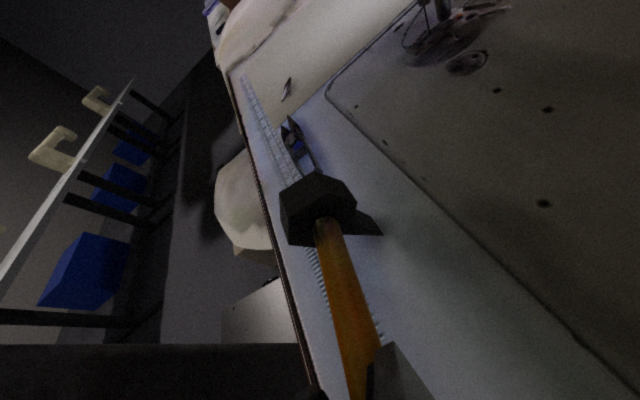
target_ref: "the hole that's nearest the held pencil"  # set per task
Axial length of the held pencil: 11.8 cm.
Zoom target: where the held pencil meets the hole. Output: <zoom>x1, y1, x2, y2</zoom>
<zoom>270, 170, 390, 290</zoom>
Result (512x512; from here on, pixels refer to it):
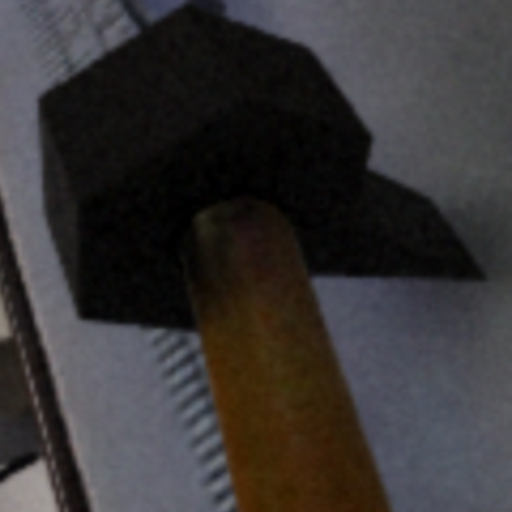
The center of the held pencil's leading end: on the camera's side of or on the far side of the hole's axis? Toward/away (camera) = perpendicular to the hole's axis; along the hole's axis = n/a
camera's side
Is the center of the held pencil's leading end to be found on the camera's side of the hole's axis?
yes
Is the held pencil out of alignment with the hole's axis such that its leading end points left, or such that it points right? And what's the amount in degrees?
7° right
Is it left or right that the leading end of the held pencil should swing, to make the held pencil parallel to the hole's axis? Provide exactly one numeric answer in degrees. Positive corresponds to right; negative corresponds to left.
-7
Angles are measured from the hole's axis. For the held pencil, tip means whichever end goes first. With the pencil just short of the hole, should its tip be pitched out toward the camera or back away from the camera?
Out toward the camera
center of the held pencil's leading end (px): (234, 236)
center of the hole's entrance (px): (226, 232)
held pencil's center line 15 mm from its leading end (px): (264, 339)
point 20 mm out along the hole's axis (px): (302, 384)
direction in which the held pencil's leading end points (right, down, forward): [-0.16, -0.52, 0.84]
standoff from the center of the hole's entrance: 4.1 mm
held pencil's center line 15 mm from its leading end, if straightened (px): (294, 354)
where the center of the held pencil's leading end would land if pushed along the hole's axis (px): (220, 208)
